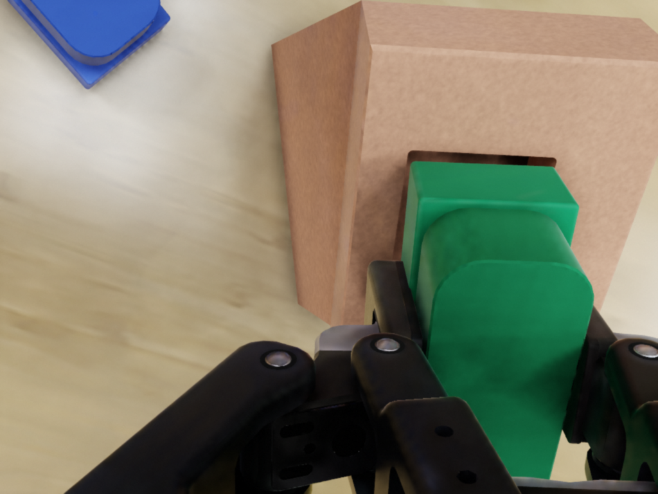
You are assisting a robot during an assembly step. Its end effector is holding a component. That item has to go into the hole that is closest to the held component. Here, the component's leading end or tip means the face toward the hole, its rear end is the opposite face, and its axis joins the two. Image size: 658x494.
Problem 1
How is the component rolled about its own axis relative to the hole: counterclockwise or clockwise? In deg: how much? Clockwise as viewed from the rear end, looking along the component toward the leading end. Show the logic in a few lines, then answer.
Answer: Across its leading end, its midline runs from [398, 285] to [531, 290]
Matched to the hole, that would run from [398, 283] to [530, 292]
So it's rolled about 2° counterclockwise
Answer: 2° counterclockwise
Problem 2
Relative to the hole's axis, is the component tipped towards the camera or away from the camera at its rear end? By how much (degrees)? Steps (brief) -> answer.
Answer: Leading end at [464, 288]
30 mm back along its center line: [487, 369]
If it were straight, that would be at [491, 381]
The difference has a component of 12.4 px towards the camera
At about 3.52 px/mm, that's 12.4 / 3.52 = 3.5 mm
Its rear end leans asin(3.5 / 30) = 7° that way, so its leading end points away from the camera
Answer: 7° towards
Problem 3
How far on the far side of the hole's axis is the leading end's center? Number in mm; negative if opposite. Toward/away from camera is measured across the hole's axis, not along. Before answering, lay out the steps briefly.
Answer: Leading end at [464, 288], hole at [458, 271]
Gap along the axis ≈ 8.7 mm
Pushed straight in, it lands at [458, 266]
Its miss has a component of 5.5 px towards the camera
Scale that way ≈ 3.22 px/mm
Offset = 5.5 / 3.22 = 1.7 mm
Answer: -1.7
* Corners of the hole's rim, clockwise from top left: [408, 150], [557, 157], [498, 369], [376, 365]
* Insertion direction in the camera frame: [-0.03, -0.58, 0.82]
